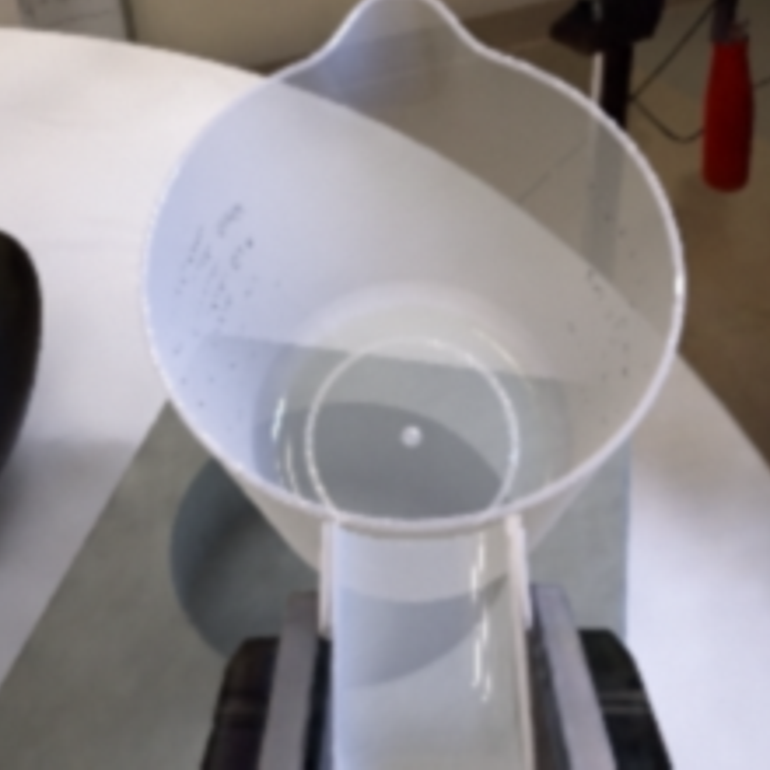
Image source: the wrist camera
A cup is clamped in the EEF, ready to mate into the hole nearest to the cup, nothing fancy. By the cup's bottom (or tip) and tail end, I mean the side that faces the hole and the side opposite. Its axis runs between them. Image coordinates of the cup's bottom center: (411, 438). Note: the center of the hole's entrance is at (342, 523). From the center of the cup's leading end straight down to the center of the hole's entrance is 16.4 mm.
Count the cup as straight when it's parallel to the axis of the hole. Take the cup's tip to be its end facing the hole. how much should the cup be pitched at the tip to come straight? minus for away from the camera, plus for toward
+25.6°
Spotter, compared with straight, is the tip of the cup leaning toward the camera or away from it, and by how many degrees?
Away from the camera, 25.6°
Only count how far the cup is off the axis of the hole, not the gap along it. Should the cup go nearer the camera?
Yes
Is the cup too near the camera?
No
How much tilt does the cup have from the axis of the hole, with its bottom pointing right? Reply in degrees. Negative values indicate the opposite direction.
0.9
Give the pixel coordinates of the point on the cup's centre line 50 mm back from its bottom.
(410, 342)
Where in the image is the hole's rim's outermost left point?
(170, 533)
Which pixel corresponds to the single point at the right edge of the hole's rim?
(512, 513)
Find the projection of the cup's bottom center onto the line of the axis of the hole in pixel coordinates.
(338, 469)
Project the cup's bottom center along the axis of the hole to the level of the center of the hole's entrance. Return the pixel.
(413, 492)
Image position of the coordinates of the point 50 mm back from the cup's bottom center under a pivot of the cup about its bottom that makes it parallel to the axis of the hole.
(406, 249)
